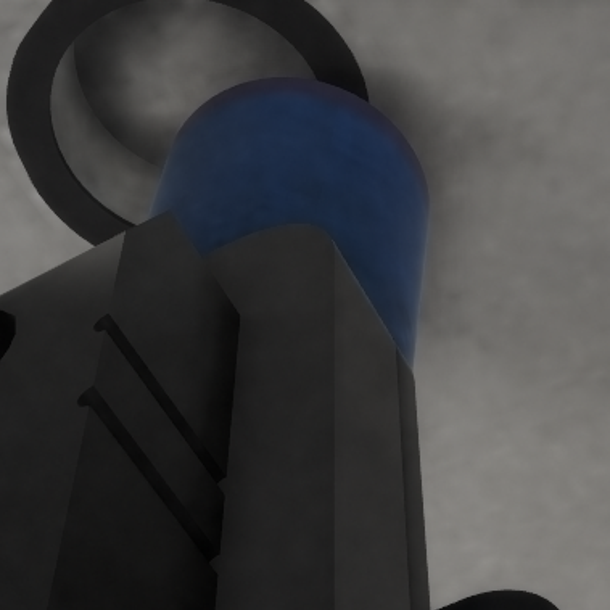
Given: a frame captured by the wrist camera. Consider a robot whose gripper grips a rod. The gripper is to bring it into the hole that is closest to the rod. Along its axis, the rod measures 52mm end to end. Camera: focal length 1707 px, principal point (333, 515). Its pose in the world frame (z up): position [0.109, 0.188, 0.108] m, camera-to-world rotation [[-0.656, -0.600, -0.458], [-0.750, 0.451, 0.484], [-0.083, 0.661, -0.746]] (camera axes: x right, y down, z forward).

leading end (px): (298, 197)
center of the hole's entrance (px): (188, 125)
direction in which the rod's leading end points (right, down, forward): [0.10, -0.66, 0.74]
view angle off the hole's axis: 30 degrees
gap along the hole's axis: 4.8 mm
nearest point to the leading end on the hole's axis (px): (176, 165)
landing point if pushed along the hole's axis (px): (305, 156)
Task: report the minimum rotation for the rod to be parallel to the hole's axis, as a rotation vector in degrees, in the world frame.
[1, 0, 0]
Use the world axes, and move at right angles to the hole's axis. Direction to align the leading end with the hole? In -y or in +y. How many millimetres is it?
4.2 mm +y
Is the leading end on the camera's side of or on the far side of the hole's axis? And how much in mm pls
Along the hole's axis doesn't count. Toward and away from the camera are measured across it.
0.0 mm
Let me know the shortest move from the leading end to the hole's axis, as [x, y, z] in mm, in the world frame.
[6.1, 4.2, 0.0]
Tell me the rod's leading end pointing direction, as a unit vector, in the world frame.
[-0.01, -0.02, -1.00]
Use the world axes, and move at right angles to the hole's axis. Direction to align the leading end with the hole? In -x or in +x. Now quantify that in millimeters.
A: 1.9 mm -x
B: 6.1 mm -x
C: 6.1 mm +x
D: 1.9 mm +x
C
